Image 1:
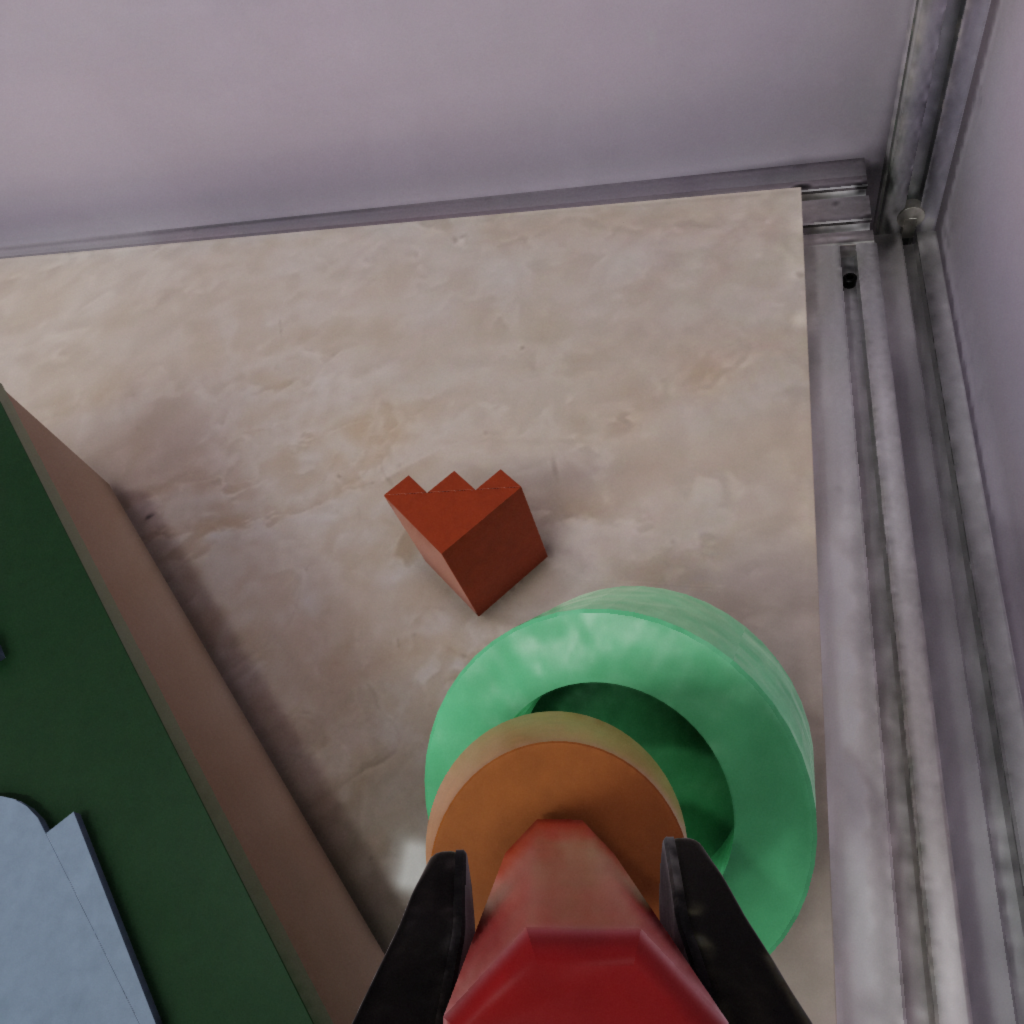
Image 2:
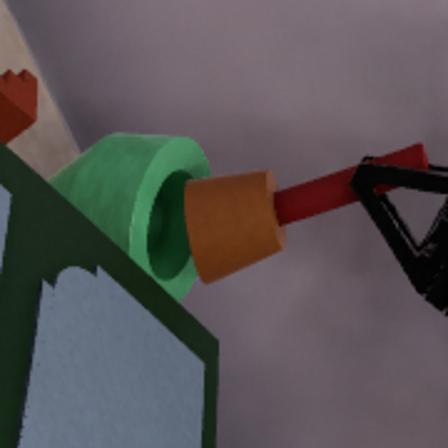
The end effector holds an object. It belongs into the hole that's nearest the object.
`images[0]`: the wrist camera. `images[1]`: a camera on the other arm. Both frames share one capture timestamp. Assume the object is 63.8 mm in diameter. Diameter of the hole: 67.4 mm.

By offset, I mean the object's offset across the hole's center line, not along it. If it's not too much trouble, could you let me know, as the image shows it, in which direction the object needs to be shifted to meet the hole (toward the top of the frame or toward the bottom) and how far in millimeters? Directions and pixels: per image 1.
Toward the top of the frame, 1.7 mm
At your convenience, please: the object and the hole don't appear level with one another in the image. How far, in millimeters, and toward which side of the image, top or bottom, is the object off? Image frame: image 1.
Toward the bottom, 1.7 mm
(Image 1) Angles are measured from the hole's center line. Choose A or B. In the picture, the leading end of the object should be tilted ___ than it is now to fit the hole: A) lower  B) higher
B
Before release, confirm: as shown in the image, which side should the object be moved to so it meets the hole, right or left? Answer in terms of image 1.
Right
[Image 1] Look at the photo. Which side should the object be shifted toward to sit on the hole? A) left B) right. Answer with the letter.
B
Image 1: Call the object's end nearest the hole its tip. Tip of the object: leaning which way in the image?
Left
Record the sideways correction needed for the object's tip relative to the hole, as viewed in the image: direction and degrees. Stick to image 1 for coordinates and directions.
Right, 16°
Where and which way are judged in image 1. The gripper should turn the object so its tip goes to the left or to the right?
So the tip goes to the right.
